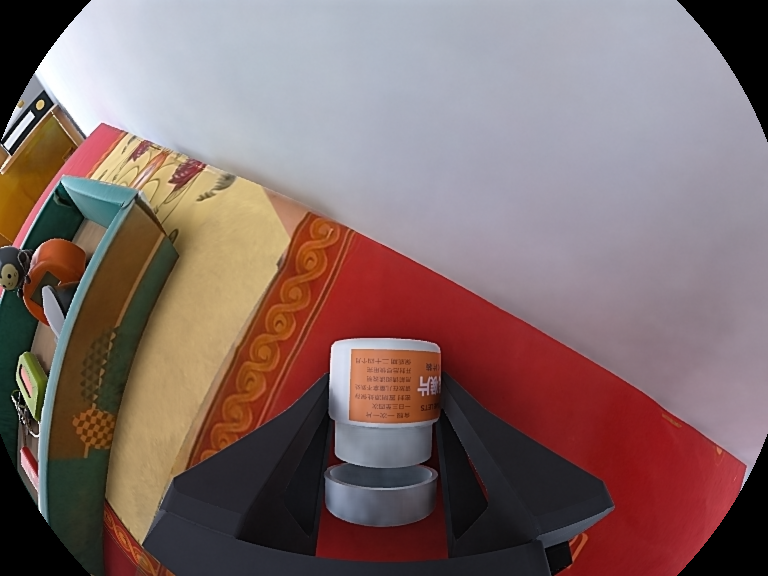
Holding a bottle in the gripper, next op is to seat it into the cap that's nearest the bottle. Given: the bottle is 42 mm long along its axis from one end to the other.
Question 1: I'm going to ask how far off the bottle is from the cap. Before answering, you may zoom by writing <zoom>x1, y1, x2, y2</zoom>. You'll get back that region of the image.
<zoom>240, 290, 480, 530</zoom>
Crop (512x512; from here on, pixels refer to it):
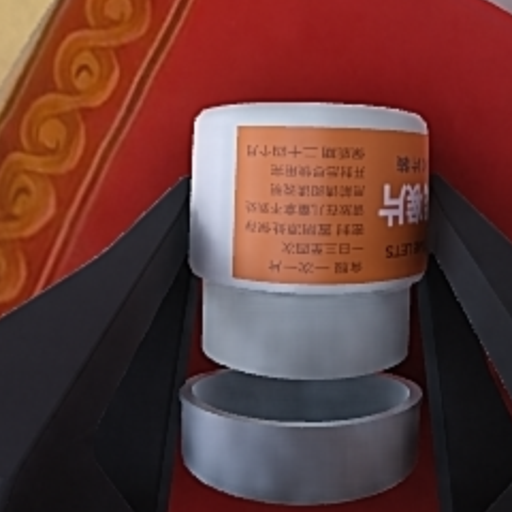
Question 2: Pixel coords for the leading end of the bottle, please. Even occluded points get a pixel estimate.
(305, 348)
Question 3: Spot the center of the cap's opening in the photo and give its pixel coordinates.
(301, 390)
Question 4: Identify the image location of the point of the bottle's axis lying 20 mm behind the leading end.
(308, 239)
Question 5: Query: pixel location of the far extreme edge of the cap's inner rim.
(301, 366)
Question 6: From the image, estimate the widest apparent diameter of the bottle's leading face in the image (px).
205
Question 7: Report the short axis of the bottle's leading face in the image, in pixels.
55
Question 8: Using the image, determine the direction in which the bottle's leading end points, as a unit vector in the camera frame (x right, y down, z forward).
[-0.03, 0.95, -0.30]
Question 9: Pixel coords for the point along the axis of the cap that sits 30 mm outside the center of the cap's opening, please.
(303, 227)
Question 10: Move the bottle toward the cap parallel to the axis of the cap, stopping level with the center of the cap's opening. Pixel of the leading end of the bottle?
(304, 389)
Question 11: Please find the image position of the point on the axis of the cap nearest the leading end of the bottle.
(301, 348)
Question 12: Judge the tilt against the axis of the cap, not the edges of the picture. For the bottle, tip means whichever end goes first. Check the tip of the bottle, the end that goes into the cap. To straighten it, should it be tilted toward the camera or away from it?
Toward the camera
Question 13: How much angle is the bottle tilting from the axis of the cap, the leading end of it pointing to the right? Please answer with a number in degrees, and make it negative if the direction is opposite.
-0.6
